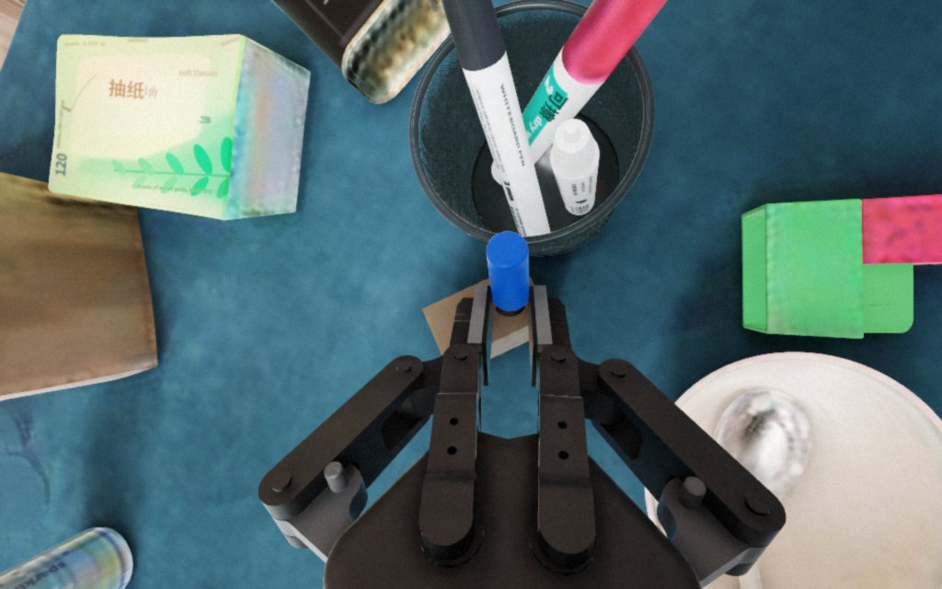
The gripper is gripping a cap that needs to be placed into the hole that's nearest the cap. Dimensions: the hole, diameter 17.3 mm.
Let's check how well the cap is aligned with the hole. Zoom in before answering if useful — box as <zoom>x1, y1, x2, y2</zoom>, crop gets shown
<zoom>440, 220, 590, 370</zoom>
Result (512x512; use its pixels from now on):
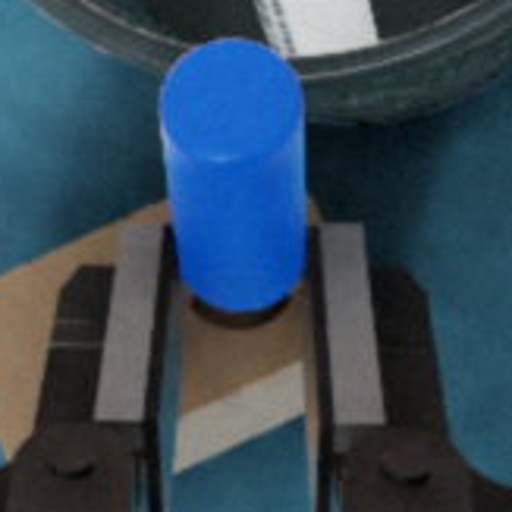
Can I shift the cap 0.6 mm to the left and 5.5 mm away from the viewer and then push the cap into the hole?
No. Swing the cap's back end 4° toward the viewer, pivoting on its leading end. Then make that move, and push it straight in.
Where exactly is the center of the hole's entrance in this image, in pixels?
(238,272)
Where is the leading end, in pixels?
(240,251)
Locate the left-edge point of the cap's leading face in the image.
(176,256)
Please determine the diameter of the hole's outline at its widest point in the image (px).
120 px
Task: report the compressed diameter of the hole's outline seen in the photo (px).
114 px
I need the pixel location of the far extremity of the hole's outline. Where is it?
(234,215)
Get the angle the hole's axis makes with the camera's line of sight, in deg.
17°
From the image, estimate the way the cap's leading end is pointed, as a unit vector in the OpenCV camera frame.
[0.11, 0.37, 0.92]
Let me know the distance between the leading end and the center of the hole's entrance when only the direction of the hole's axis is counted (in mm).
26.9 mm
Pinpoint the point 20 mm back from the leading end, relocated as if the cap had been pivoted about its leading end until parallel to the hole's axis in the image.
(237,197)
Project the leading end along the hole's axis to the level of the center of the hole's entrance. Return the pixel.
(244,308)
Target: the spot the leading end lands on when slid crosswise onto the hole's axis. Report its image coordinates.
(233,210)
